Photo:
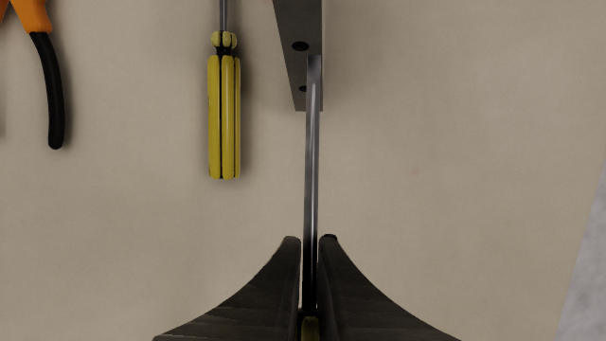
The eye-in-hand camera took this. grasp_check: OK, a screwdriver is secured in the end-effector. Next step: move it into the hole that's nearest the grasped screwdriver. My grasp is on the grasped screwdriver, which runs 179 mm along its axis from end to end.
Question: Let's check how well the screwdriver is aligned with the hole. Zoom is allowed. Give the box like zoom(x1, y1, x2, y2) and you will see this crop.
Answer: zoom(250, 20, 370, 140)
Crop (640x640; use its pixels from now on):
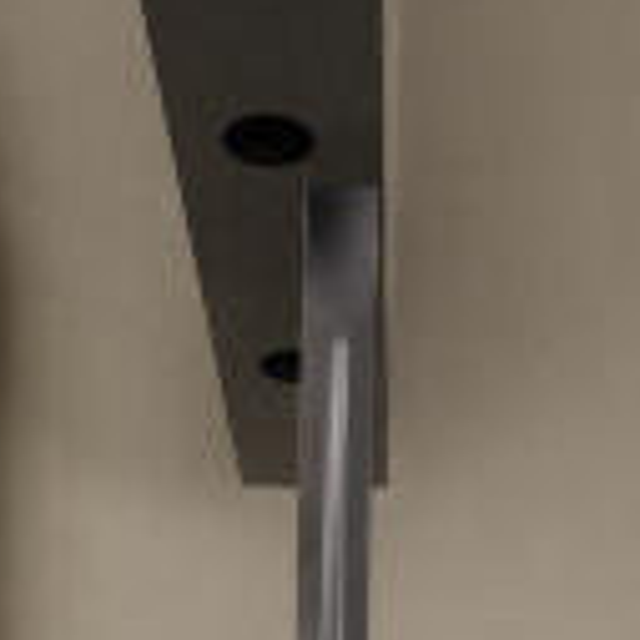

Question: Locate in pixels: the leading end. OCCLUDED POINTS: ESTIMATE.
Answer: (340, 190)

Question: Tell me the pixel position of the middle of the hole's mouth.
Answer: (269, 141)

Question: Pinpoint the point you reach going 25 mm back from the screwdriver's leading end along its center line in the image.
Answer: (333, 544)

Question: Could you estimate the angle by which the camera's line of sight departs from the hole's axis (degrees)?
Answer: 58 degrees

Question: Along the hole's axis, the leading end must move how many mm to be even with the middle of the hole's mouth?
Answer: 4.9 mm

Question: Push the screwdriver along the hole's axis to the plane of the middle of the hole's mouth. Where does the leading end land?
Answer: (343, 126)

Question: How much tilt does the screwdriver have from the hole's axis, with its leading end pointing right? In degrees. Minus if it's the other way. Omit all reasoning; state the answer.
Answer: -1

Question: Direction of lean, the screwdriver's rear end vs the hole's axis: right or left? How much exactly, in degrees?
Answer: Right, 1 degree

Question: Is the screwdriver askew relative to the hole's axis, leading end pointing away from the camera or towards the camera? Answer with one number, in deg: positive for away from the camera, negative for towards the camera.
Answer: -7

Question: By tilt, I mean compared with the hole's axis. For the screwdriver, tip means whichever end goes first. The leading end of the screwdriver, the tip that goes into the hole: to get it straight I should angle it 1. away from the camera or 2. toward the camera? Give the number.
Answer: 1

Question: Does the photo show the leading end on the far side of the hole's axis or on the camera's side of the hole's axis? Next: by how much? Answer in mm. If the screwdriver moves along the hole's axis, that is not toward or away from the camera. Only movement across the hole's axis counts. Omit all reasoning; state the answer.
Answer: Camera's side, 2.1 mm

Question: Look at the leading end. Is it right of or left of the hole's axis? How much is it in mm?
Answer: Right, 5.1 mm

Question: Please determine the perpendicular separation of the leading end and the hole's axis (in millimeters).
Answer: 5.6 mm

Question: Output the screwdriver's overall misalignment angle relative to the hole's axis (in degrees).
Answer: 7 degrees
